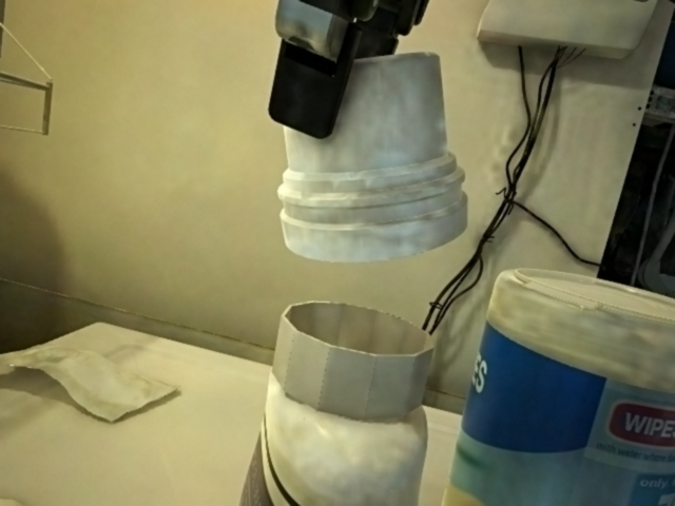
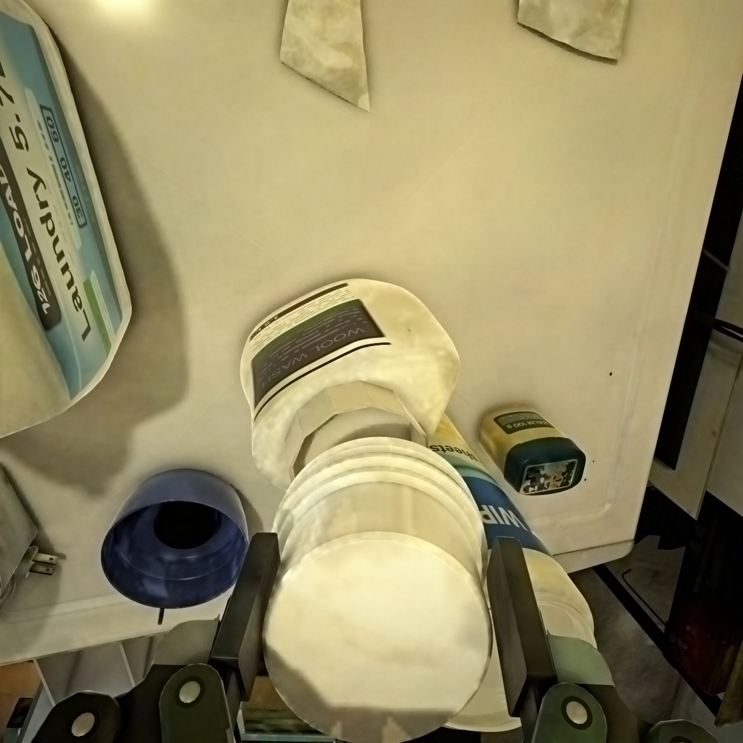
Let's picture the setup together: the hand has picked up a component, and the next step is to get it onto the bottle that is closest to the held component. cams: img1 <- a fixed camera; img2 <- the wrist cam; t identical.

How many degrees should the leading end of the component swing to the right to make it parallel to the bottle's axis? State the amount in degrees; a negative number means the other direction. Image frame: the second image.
-8
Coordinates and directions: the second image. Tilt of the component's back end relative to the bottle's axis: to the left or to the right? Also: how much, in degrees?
left, 8 deg
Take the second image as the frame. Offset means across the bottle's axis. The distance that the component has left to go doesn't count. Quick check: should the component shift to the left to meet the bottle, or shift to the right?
It should shift to the right.
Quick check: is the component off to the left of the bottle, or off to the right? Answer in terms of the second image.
It's off to the left.
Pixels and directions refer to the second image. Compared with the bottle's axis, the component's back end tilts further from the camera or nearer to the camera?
nearer
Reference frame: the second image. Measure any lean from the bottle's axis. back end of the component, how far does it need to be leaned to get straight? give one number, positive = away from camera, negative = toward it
+18°
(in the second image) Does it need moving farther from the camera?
Yes.
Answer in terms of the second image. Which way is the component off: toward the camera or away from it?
Toward the camera, 1 mm.
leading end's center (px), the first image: (373, 231)
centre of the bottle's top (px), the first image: (357, 324)
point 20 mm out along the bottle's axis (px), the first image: (366, 279)
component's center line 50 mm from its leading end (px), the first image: (360, 102)
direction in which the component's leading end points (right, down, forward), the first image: [0.12, 0.94, 0.32]
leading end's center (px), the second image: (377, 529)
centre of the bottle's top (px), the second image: (362, 469)
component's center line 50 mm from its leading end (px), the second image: (376, 612)
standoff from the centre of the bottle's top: 40 mm
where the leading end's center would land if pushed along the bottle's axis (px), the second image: (356, 469)
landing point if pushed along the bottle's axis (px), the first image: (355, 325)
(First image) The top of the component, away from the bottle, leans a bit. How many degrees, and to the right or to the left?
16° to the left
